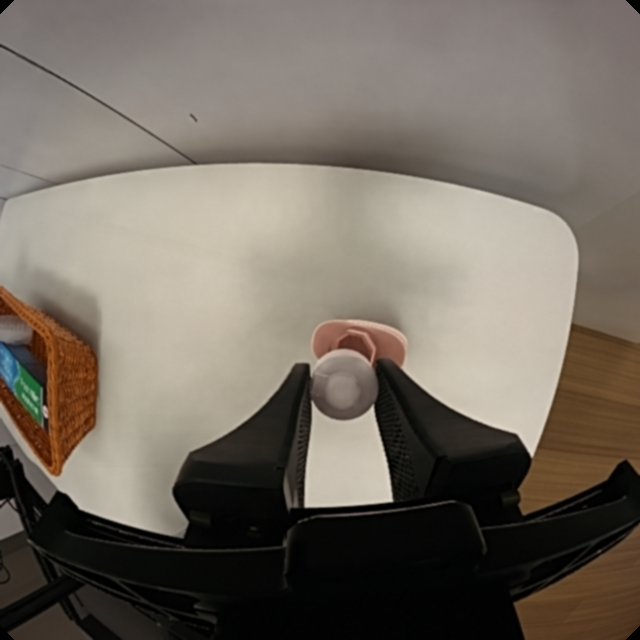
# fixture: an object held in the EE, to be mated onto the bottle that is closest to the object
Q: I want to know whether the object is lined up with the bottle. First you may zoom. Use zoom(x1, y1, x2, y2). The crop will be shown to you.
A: zoom(260, 290, 420, 450)
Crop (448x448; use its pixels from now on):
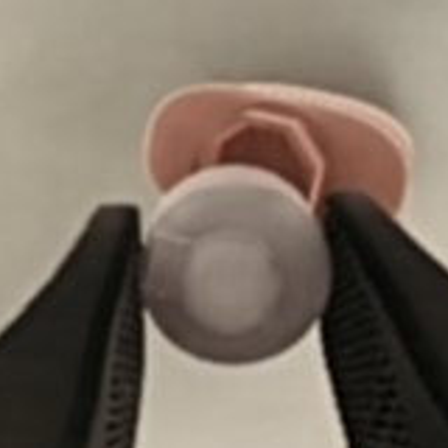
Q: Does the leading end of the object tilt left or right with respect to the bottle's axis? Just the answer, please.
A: Left
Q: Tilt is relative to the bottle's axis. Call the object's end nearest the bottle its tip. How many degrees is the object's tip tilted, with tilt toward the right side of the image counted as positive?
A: -13°
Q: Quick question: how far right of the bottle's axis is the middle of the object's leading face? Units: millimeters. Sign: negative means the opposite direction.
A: -2
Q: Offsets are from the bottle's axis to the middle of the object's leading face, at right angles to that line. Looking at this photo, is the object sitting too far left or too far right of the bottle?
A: It's sitting too far left.
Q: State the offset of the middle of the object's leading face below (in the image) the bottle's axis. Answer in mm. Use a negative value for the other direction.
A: 10
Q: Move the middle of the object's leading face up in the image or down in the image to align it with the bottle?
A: Up
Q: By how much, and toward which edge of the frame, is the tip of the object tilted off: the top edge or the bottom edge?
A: 5° toward the top edge
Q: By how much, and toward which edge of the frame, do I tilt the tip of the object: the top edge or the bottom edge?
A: 5° toward the bottom edge
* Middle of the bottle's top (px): x=250, y=179
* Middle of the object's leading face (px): x=232, y=249
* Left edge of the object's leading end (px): x=145, y=250
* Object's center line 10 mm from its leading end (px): x=234, y=269
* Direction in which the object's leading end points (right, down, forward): [0.05, -0.08, 1.00]
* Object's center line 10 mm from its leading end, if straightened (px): x=218, y=262
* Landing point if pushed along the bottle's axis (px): x=238, y=243
